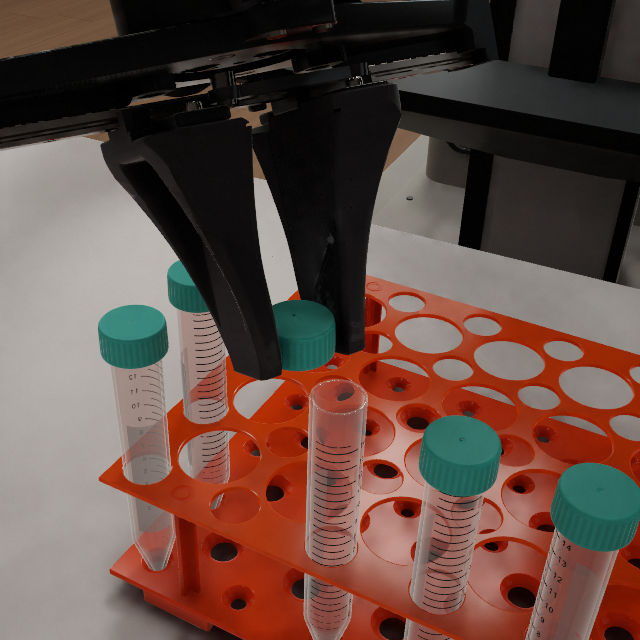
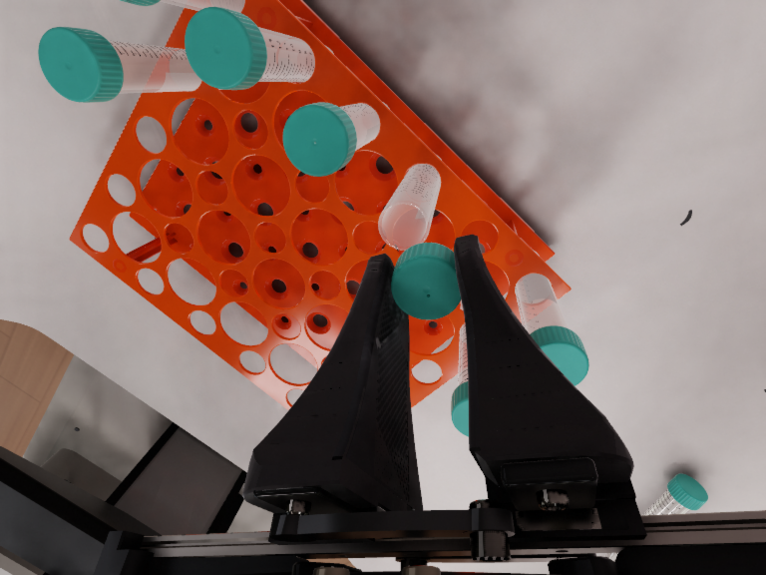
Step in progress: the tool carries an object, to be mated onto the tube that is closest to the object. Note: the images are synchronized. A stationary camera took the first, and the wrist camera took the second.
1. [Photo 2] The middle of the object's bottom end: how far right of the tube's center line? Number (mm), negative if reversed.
12.1
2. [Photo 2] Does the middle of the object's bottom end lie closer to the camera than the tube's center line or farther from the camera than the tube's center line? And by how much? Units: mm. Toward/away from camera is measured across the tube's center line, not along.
Farther, 9.5 mm
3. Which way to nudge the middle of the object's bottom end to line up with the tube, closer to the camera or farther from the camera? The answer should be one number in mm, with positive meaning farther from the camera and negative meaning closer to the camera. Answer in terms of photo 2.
-9.5
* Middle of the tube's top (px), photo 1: [338, 397]
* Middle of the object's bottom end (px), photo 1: [297, 349]
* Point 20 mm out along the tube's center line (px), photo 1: [341, 339]
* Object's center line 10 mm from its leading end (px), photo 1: [297, 320]
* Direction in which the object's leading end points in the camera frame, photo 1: [-0.01, 0.83, 0.55]
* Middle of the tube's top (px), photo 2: [403, 226]
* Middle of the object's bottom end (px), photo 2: [428, 274]
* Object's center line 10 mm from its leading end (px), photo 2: [426, 288]
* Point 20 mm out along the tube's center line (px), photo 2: [394, 247]
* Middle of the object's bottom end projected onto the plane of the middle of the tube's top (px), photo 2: [431, 263]
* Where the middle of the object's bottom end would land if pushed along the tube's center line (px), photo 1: [297, 375]
